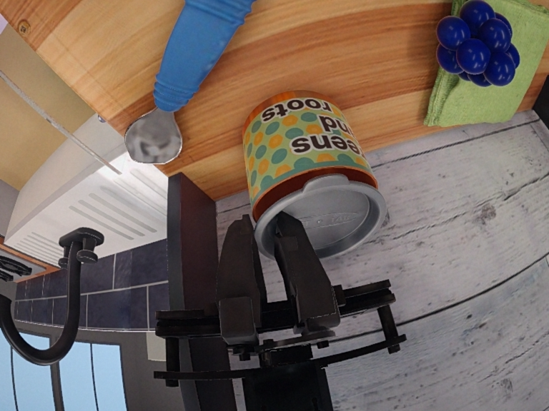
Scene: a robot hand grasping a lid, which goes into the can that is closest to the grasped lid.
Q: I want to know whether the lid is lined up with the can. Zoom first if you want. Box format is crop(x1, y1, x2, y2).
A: crop(260, 50, 500, 290)
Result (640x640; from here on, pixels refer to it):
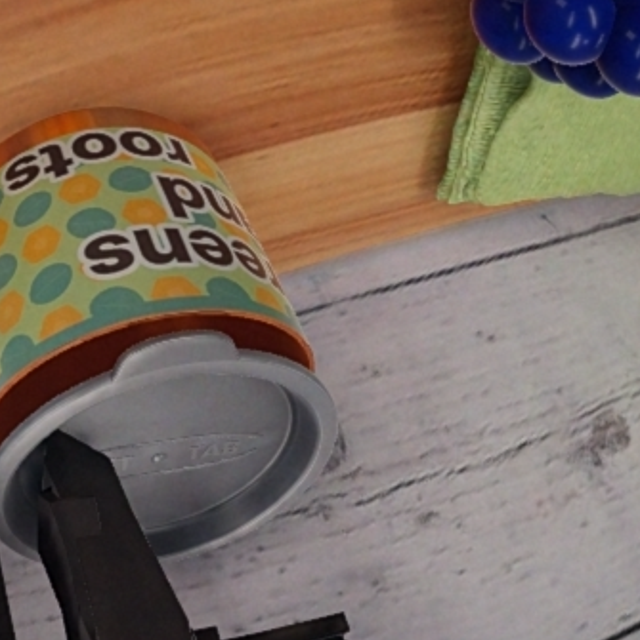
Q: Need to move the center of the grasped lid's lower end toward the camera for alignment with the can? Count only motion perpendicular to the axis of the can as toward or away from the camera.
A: yes
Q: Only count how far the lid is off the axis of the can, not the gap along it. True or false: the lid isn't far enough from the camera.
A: False
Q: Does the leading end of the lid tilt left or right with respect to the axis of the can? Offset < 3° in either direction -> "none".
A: none
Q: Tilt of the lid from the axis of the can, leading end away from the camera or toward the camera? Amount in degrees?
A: away, 9°
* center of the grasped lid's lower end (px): (158, 456)
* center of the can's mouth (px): (151, 420)
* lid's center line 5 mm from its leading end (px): (165, 478)
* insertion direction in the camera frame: [-0.15, -0.86, 0.49]
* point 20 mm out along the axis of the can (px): (177, 521)
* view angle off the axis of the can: 63°
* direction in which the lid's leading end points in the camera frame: [-0.14, -0.76, 0.63]
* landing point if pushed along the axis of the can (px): (151, 429)
